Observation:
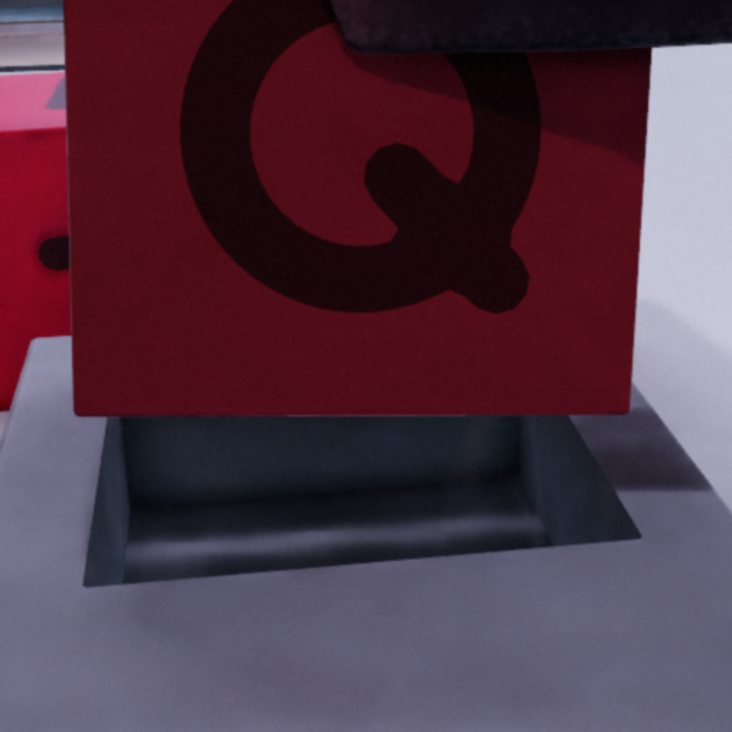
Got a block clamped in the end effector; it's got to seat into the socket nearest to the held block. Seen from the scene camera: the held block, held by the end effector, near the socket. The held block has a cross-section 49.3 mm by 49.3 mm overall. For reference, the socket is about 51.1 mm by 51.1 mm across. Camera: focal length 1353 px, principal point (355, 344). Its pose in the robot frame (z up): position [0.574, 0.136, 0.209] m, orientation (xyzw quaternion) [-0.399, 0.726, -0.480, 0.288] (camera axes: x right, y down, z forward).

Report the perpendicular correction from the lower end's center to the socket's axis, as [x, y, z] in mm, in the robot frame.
[-0.6, 0.4, 0.0]
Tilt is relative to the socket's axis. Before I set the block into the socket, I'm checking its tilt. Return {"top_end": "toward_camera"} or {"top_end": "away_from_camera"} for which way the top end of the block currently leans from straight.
{"top_end": "away_from_camera"}
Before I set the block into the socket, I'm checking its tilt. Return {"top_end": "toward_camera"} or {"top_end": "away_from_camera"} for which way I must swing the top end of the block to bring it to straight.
{"top_end": "toward_camera"}
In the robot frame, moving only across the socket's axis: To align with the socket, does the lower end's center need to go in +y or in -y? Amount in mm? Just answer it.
+y, 0.4 mm
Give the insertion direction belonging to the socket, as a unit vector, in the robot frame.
[0.00, 0.00, -1.00]
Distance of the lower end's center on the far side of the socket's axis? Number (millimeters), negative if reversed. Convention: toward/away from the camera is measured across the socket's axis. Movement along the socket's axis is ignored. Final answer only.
0.7
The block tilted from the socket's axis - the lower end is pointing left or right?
Left
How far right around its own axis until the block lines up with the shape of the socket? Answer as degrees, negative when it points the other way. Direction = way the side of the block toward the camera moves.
1
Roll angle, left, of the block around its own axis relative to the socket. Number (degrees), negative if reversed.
1
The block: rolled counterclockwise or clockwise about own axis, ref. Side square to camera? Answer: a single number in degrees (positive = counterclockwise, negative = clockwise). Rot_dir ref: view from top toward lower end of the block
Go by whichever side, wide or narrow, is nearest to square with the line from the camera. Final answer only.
4
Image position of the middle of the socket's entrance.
(340, 440)
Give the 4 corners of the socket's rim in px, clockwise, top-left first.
(114, 367), (520, 337), (643, 538), (81, 588)
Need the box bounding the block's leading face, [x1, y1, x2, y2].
[72, 314, 631, 418]
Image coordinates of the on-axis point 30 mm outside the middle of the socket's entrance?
(328, 169)
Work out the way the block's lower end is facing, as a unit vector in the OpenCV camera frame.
[-0.02, 0.98, 0.20]
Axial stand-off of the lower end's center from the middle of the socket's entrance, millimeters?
9.3 mm
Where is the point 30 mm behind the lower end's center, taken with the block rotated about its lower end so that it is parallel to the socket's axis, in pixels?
(324, 73)
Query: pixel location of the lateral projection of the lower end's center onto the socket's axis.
(336, 360)
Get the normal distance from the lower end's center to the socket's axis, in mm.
0.7 mm
